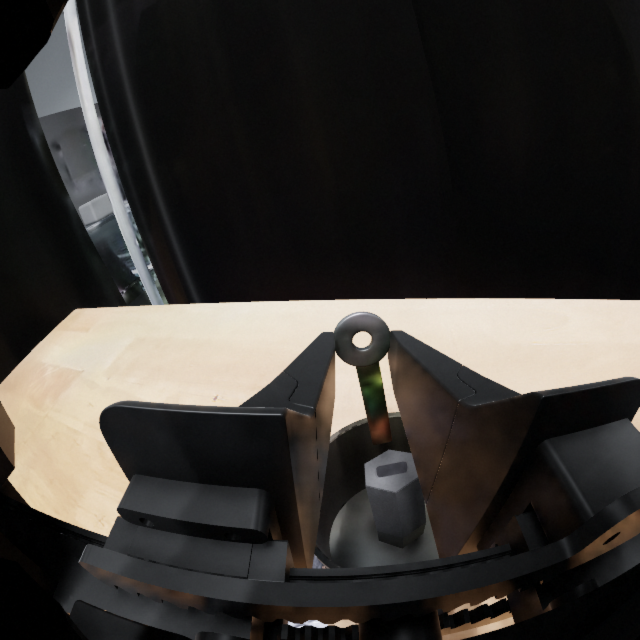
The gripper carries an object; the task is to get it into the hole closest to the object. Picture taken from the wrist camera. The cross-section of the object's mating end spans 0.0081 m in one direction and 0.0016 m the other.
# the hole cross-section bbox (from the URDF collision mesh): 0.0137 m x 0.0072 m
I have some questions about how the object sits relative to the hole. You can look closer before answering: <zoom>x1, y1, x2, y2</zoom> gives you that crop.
<zoom>300, 380, 450, 530</zoom>
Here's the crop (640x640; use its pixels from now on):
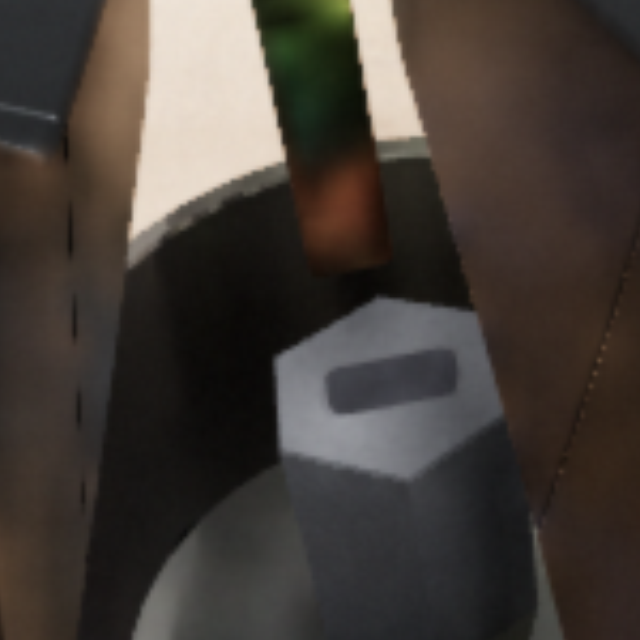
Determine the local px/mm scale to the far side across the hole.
6.7
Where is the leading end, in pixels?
[352, 269]
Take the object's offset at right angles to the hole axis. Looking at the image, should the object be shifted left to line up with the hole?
No
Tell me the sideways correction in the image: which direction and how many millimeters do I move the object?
Right, 2 mm
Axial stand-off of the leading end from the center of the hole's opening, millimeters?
18 mm
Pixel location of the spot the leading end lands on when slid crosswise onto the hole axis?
[367, 249]
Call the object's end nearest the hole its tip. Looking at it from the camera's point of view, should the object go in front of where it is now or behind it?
behind
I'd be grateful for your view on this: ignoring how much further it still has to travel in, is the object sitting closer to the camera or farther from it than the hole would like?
closer
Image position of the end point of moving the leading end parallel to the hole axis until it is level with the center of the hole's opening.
[378, 401]
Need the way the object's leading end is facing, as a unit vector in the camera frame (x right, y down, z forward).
[0.24, 0.92, 0.30]
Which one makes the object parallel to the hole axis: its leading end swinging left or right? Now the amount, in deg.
0 deg
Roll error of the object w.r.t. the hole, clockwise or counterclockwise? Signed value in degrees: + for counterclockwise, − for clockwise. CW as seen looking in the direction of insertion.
4
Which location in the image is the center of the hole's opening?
[392, 381]
